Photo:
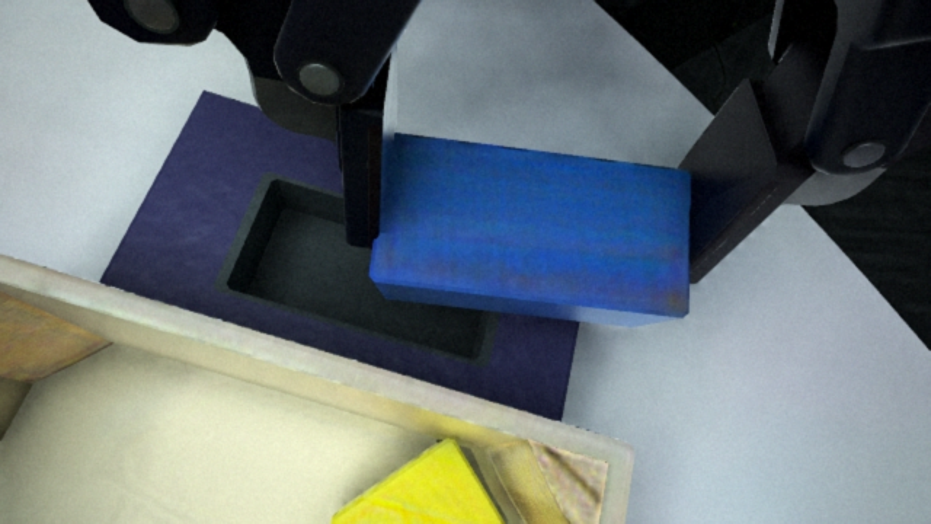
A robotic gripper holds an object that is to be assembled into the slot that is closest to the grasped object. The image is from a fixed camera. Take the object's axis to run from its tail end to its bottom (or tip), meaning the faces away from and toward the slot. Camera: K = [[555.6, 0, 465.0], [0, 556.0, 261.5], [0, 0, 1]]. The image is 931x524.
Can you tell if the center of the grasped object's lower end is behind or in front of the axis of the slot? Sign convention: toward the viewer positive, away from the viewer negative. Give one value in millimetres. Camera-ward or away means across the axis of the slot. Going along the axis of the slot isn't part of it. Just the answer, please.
-11

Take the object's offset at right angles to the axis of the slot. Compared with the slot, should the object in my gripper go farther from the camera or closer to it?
It should go closer to the camera.

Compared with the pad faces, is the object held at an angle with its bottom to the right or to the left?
right

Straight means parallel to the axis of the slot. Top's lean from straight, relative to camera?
11° toward the camera.

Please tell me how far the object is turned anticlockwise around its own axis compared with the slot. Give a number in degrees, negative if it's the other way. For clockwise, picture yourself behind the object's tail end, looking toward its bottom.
9

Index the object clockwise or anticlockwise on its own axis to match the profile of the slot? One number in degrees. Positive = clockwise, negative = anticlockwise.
9

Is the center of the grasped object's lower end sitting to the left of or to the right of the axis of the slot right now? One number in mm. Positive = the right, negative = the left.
31

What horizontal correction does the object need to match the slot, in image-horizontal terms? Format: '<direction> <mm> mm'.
left 31 mm

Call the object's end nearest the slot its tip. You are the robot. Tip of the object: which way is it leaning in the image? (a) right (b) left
a

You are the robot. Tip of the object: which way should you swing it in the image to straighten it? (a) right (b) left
b
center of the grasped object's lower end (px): (515, 252)
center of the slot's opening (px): (372, 266)
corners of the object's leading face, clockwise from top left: (397, 177), (642, 208), (636, 328), (380, 298)
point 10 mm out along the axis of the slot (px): (371, 251)
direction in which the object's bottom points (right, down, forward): [-0.06, 0.18, 0.98]
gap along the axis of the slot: 8 mm
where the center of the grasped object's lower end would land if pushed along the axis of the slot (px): (507, 263)
